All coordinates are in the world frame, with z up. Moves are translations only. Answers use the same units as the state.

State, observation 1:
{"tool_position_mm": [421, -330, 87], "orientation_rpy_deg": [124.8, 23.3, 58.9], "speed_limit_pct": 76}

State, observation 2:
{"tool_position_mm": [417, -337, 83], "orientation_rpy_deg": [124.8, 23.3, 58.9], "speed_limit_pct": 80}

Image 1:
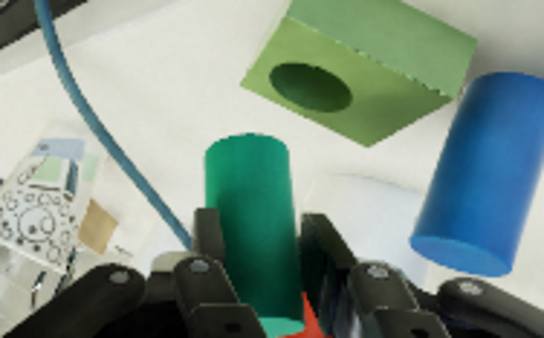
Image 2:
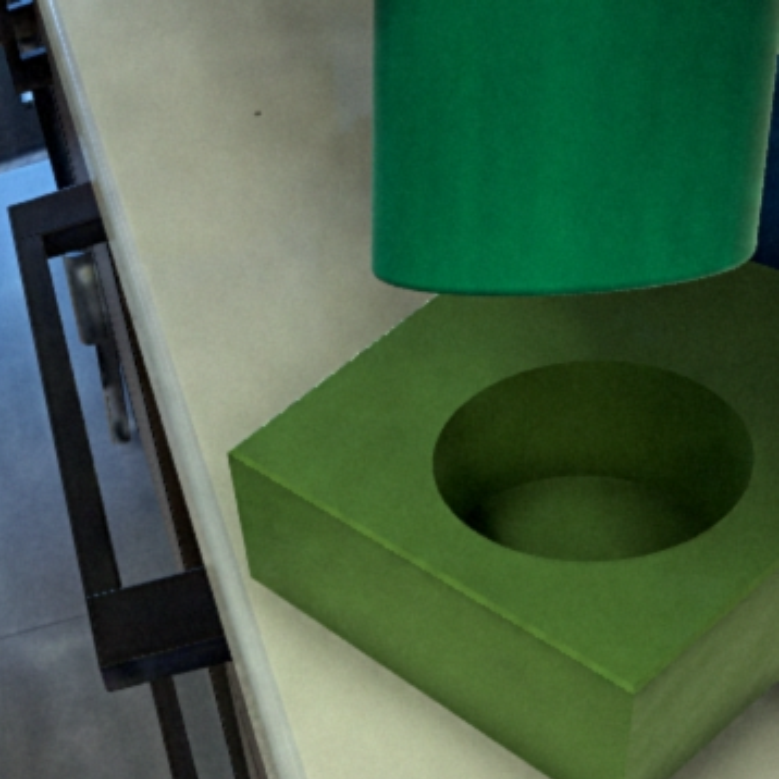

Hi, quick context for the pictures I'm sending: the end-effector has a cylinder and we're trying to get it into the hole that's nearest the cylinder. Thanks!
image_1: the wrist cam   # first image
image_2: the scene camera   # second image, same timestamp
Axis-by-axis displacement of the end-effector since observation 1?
[-4, -7, -4]
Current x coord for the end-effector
417 mm
